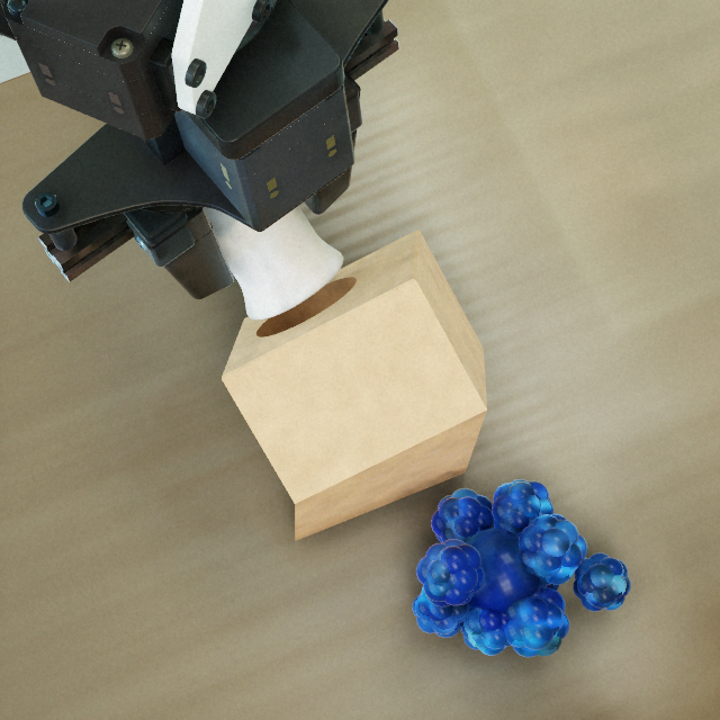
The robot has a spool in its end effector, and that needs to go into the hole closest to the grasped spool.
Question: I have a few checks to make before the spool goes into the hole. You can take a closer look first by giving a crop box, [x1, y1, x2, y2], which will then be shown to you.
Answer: [250, 200, 460, 410]
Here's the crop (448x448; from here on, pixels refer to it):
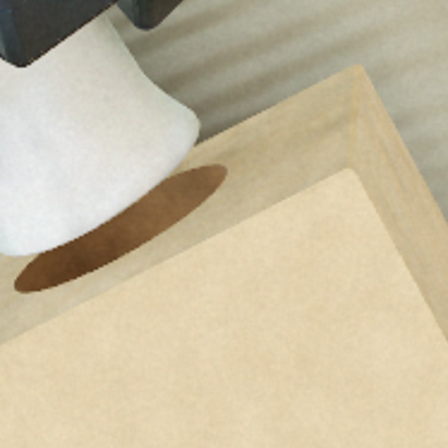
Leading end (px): (99, 186)
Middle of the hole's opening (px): (120, 228)
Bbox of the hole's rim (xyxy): [14, 164, 227, 292]
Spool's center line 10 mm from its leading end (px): (56, 120)
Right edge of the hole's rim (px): (226, 167)
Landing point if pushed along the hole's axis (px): (120, 224)
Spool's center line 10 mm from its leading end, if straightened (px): (60, 116)
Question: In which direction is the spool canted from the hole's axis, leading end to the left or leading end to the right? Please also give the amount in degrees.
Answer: Right, 3°
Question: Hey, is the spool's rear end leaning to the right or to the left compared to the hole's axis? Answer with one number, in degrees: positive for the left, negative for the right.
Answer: +3
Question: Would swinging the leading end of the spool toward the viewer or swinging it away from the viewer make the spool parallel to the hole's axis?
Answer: Toward
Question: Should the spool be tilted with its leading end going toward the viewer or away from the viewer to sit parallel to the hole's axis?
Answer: Toward
